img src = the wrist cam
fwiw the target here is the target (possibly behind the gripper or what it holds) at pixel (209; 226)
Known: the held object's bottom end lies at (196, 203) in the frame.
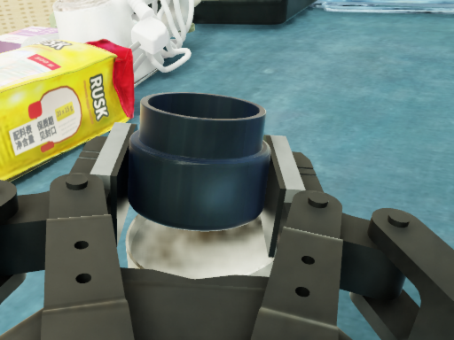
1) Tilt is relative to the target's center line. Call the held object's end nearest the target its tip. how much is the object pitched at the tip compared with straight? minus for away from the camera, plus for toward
+9°
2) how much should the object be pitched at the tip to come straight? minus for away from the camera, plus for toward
-9°
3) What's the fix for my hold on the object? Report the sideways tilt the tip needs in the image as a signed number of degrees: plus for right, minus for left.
12°
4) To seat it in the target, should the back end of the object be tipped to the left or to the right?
left
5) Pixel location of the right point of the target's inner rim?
(289, 213)
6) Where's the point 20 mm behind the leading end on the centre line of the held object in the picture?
(201, 141)
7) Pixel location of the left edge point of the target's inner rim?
(127, 238)
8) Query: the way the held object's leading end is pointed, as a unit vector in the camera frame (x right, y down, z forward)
[-0.10, 0.94, 0.33]
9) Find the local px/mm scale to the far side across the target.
1.8
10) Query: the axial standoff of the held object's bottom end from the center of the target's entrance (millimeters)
9.1
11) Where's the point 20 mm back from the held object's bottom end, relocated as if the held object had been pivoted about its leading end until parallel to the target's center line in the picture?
(187, 145)
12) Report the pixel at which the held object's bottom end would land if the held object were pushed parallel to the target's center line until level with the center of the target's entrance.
(199, 227)
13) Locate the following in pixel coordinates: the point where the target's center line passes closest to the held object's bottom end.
(206, 202)
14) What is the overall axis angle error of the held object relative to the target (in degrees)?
15
